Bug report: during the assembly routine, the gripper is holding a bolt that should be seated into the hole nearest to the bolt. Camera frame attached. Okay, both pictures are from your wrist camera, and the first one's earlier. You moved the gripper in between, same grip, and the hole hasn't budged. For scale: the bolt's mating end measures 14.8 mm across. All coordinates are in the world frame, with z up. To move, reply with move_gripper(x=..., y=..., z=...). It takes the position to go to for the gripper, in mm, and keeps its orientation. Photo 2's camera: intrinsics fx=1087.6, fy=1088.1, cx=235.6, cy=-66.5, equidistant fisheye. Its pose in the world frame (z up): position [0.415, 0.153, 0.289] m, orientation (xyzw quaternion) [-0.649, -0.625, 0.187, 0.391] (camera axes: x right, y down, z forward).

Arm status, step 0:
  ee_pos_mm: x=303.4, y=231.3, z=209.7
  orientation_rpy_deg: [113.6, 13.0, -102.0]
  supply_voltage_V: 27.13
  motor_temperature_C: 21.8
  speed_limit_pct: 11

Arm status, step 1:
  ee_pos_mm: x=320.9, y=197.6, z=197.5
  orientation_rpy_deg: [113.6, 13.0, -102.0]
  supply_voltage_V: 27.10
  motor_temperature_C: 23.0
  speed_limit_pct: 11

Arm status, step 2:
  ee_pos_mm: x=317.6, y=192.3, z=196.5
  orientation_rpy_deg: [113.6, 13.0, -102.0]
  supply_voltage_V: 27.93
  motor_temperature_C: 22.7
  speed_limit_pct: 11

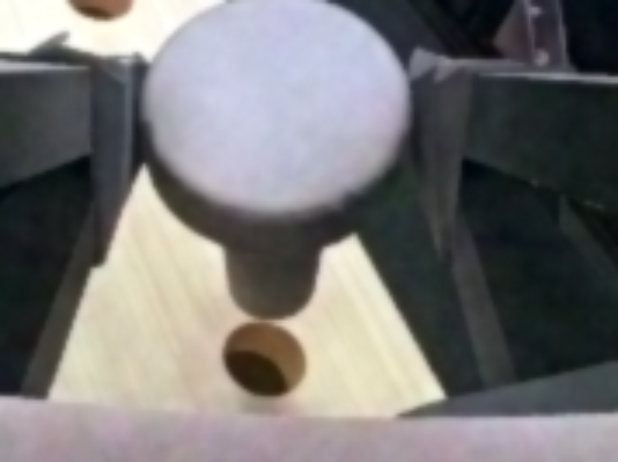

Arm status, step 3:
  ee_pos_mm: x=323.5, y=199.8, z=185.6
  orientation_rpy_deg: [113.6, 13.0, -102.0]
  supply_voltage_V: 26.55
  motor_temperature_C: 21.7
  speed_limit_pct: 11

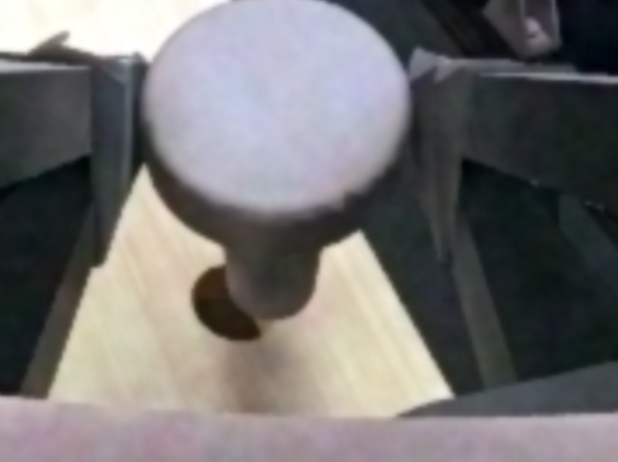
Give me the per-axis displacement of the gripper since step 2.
x=5.9, y=7.5, z=-10.9

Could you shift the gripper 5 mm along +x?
move_gripper(x=328.5, y=199.8, z=185.6)

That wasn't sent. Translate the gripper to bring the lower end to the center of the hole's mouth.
move_gripper(x=319.9, y=197.6, z=172.4)
